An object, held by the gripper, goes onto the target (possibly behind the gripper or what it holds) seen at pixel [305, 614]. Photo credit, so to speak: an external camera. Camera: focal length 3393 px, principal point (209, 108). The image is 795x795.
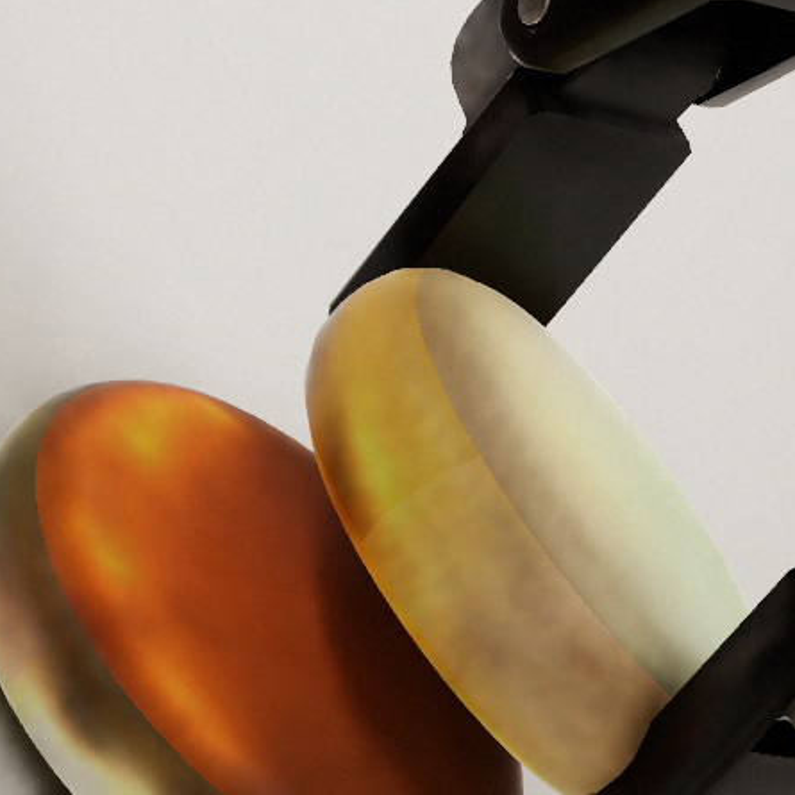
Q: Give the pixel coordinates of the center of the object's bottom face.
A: (467, 596)

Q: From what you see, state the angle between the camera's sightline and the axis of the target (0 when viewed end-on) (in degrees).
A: 62 deg

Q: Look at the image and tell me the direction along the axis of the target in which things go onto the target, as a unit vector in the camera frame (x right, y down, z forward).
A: [-0.62, 0.67, 0.40]

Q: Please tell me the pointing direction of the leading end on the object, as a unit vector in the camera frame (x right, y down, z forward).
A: [-0.76, 0.60, 0.25]

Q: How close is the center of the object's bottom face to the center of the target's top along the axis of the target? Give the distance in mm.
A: 7 mm

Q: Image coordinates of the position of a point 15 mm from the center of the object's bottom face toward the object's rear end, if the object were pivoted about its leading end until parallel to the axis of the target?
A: (568, 501)

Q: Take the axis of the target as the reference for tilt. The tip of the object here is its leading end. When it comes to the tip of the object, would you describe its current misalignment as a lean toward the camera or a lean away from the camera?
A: Toward

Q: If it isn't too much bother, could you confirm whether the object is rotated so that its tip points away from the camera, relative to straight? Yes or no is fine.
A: No

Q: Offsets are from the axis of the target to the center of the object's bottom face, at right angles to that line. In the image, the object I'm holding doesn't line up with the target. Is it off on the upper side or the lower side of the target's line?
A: lower

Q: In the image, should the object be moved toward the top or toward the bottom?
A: Top

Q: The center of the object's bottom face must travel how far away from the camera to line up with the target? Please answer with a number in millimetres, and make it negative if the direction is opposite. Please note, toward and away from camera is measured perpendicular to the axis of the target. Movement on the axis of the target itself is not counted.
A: -14

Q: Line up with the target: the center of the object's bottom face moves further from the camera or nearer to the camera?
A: nearer

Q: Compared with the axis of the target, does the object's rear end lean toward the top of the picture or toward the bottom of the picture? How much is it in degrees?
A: down, 7 deg

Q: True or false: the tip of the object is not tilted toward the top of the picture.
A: False
